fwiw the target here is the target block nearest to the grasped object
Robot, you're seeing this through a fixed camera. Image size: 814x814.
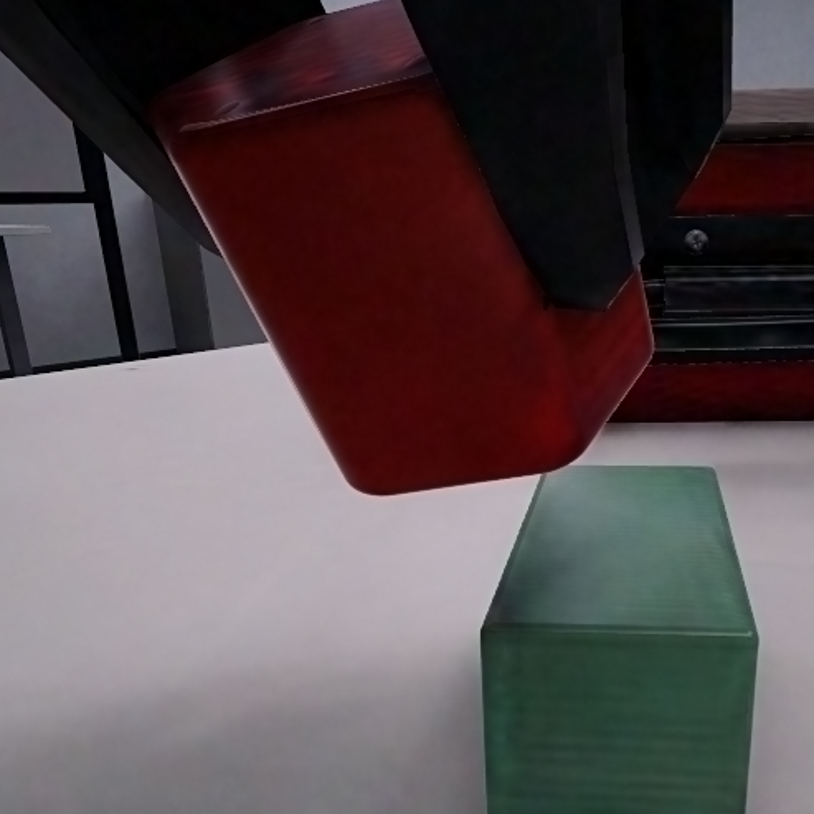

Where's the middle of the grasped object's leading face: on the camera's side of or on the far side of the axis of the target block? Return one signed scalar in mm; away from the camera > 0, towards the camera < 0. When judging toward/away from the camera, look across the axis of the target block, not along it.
-5
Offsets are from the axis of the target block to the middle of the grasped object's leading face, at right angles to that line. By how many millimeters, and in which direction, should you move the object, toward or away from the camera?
5 mm away from the camera
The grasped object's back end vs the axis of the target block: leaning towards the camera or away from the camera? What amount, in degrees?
Towards, 23 degrees
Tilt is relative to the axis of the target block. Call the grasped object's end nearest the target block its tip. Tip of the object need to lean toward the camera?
Yes
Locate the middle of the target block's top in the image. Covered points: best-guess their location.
[624, 527]
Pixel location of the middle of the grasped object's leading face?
[483, 390]
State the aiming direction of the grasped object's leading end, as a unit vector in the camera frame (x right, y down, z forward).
[0.21, 0.74, 0.64]
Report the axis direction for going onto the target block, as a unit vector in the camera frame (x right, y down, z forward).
[0.01, 0.95, 0.31]
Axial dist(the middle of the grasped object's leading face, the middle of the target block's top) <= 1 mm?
No
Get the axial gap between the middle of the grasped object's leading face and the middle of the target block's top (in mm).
21 mm
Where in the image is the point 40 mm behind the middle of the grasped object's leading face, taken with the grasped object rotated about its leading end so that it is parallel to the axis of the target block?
[464, 35]
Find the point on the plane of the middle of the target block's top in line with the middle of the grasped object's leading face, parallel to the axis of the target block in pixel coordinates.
[491, 545]
